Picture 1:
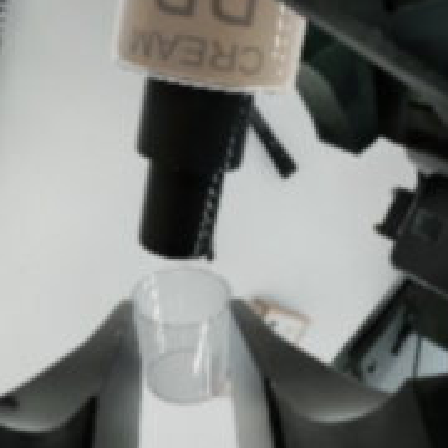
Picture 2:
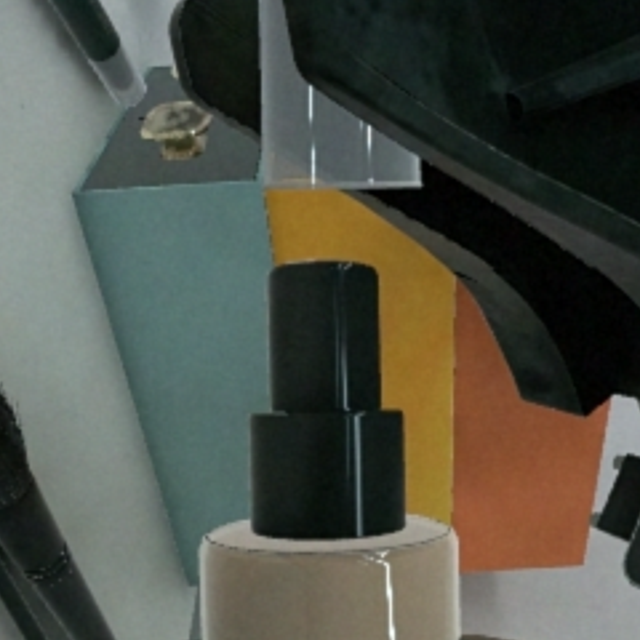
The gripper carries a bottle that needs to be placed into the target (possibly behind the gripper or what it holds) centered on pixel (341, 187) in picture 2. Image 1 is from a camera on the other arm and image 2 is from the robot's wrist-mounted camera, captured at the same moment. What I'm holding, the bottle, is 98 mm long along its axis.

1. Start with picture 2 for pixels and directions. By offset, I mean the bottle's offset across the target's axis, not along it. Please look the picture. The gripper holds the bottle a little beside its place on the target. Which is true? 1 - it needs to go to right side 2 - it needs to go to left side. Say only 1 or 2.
1
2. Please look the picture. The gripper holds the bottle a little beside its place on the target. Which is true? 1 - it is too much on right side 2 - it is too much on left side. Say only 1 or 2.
2
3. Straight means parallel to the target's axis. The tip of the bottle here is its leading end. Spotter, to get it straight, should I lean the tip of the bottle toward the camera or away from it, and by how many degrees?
Toward the camera, 14°
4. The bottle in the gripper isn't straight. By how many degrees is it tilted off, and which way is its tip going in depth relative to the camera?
14°, tip away from the camera
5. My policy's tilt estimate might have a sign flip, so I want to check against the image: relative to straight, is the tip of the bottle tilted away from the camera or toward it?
The tip is tilted away from the camera.
